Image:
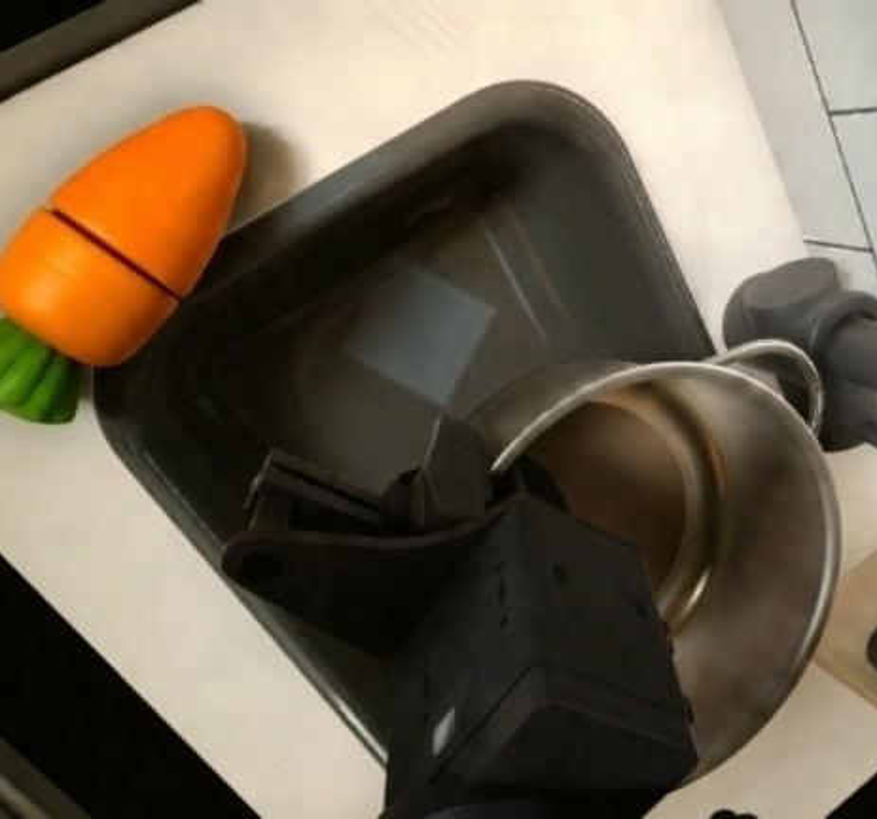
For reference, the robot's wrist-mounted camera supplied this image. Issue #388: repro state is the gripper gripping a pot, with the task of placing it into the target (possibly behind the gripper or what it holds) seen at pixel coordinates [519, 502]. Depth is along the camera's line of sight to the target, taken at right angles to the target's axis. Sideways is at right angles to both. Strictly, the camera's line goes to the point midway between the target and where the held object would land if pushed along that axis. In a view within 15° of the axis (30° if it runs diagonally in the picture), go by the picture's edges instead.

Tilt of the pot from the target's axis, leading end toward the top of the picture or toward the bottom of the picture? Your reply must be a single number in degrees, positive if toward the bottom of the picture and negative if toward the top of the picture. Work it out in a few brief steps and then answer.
Leading end at [574, 529]
50 mm back along its center line: [656, 590]
If it were straight, that would be at [652, 600]
The difference has a component of 9.7 px toward the top of the picture
At about 3.81 px/mm, that's 9.7 / 3.81 = 2.5 mm
Its back end leans asin(2.5 / 50) = 3° that way, so its leading end points toward the bottom of the picture
So: 3
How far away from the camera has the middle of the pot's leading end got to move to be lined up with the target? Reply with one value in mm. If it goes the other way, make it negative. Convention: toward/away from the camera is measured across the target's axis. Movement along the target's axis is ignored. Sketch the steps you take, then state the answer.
Leading end at [574, 529], target at [519, 502]
Gap along the axis ≈ 27.1 mm
Pushed straight in, it lands at [541, 500]
Its miss has a component of 14.6 px further from the camera
Scale that way ≈ 2.53 px/mm
Offset = 14.6 / 2.53 = 5.8 mm
So: -5.8
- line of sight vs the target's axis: 30°
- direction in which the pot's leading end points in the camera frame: [-0.42, -0.20, 0.89]
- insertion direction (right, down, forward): [-0.40, -0.25, 0.88]
